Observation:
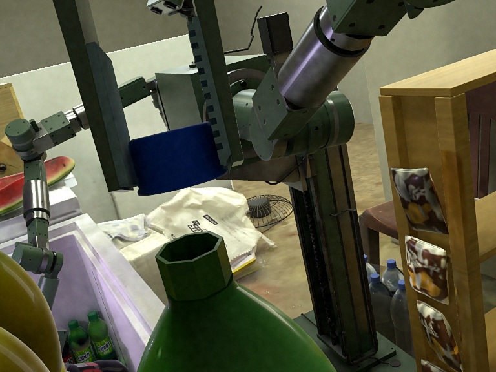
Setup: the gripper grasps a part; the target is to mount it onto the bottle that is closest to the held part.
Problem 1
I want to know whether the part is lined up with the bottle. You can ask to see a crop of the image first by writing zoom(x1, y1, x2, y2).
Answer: zoom(80, 120, 270, 310)
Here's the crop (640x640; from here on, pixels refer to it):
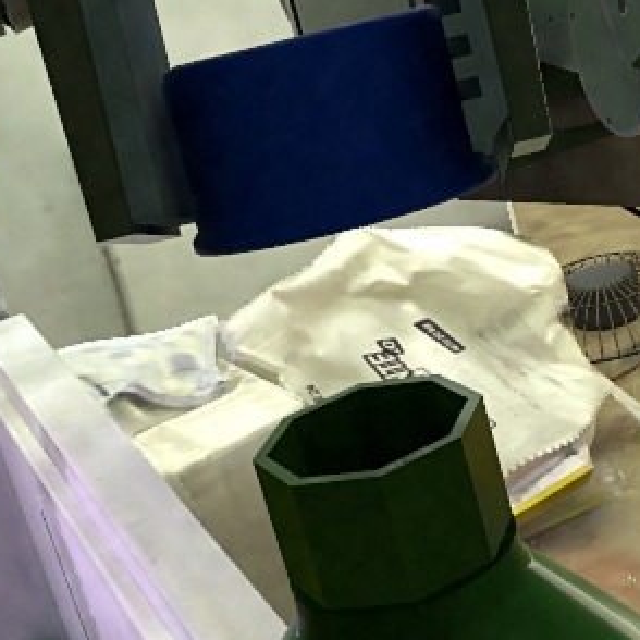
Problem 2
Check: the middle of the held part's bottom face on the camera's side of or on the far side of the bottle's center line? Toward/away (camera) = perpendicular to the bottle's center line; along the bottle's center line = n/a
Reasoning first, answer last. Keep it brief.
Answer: Bottom at [348, 212], bottle at [367, 426]
Gap along the axis ≈ 24.3 mm
Pushed straight on, it lands at [405, 423]
Its miss has a component of 7.3 px towards the camera
Scale that way ≈ 3.73 px/mm
Offset = 7.3 / 3.73 = 2.0 mm
Final answer: Camera's side
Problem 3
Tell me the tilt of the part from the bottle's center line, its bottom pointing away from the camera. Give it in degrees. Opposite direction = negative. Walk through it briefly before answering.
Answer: If it were straight, the part would be seen about 74° from end-on
It's seen about 84° from end-on
Its upper end leans 84 - 74 = 10° away from the camera, so its bottom points towards the camera
Final answer: -10
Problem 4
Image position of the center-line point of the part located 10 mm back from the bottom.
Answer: [323, 117]
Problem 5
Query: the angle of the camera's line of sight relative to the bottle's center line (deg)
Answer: 67
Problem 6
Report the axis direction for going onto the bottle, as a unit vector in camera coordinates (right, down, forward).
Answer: [0.21, 0.93, 0.31]
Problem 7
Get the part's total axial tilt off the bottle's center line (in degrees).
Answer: 10
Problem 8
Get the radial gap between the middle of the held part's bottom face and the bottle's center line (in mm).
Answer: 4.4
